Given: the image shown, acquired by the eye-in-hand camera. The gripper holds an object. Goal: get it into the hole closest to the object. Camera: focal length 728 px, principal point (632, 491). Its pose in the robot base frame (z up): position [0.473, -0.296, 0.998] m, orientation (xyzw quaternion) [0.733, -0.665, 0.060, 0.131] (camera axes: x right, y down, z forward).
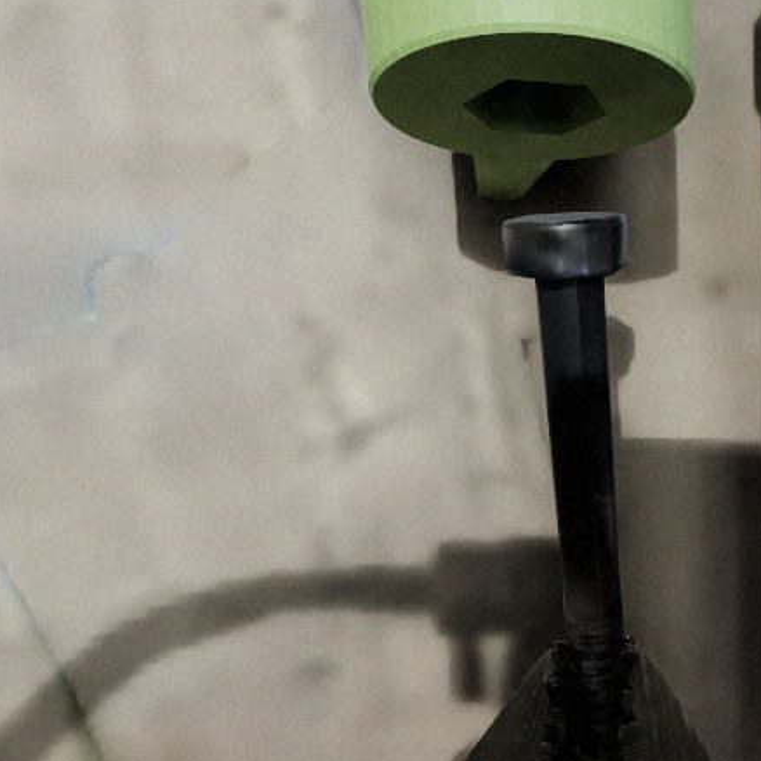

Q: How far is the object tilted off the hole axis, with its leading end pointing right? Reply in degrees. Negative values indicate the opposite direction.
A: -2
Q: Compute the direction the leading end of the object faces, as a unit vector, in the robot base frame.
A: [0.93, 0.23, 0.30]
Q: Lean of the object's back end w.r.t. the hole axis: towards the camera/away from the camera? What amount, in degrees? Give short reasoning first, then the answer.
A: If it were straight, the object would be seen about 76° from end-on
It's seen about 94° from end-on
Its back end leans 94 - 76 = 18° away from the camera, so its leading end points towards the camera
So: Away, 18 degrees
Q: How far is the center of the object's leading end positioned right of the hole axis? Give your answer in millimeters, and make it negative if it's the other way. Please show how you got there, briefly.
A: Leading end at (565, 216), hole at (536, 109)
Gap along the axis ≈ 10.5 mm
Pushed straight in, it lands at (559, 109)
Its miss has a component of 23.0 px right
Scale that way ≈ 9.92 px/mm
Offset = 23.0 / 9.92 = 2.3 mm
So: 2.3
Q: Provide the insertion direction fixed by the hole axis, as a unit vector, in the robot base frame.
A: [0.99, 0.15, 0.00]
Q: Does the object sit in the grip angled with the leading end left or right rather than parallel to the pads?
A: Left
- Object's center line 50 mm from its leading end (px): (593, 618)
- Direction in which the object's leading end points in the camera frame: [-0.04, -0.90, -0.43]
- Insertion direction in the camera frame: [-0.04, -0.99, -0.13]
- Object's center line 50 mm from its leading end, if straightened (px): (587, 680)
